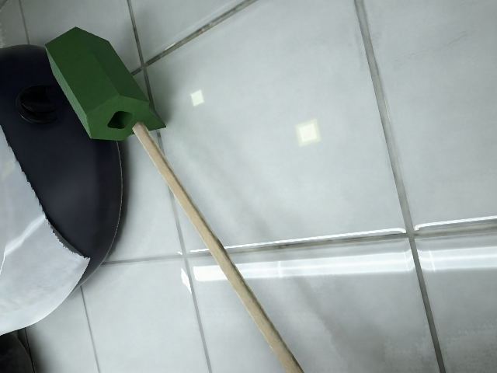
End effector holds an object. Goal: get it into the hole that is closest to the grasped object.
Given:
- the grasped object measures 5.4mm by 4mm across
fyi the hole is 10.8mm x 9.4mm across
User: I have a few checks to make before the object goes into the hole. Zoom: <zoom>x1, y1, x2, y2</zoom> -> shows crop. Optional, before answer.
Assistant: <zoom>90, 70, 190, 170</zoom>
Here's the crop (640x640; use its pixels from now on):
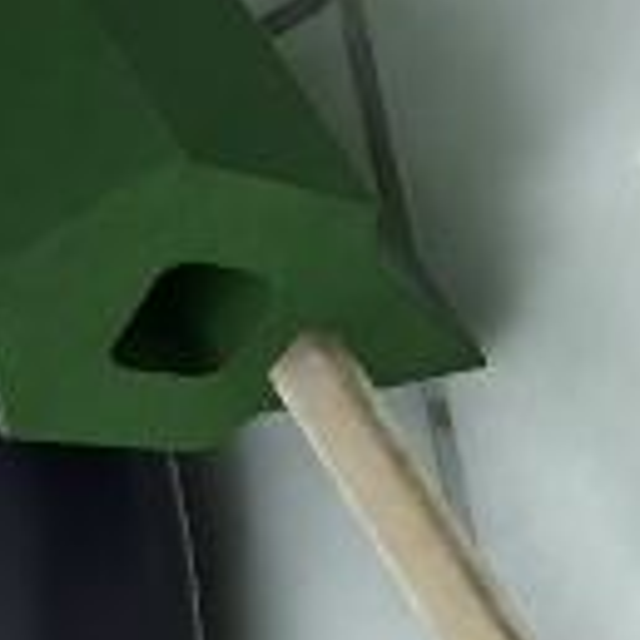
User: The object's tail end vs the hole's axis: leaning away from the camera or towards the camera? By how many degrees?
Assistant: 0°
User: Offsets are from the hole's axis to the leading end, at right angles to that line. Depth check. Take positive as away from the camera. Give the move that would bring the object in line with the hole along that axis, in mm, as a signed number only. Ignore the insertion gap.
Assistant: -3.4
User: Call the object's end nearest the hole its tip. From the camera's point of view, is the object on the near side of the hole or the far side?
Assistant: The far side.
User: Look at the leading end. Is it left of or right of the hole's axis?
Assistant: Right
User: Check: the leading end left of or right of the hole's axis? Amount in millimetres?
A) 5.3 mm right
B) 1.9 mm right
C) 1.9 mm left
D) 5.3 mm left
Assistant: A
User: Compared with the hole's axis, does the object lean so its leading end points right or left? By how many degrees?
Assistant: 0°
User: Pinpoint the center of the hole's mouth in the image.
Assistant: (194, 321)
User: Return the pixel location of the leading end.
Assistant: (306, 358)
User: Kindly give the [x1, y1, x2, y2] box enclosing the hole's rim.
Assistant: [99, 256, 287, 380]
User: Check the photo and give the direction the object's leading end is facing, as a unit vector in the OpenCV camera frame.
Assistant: [-0.57, -0.79, 0.21]
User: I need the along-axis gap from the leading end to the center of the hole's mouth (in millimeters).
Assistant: 4.4
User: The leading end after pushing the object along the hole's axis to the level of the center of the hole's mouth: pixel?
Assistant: (278, 314)
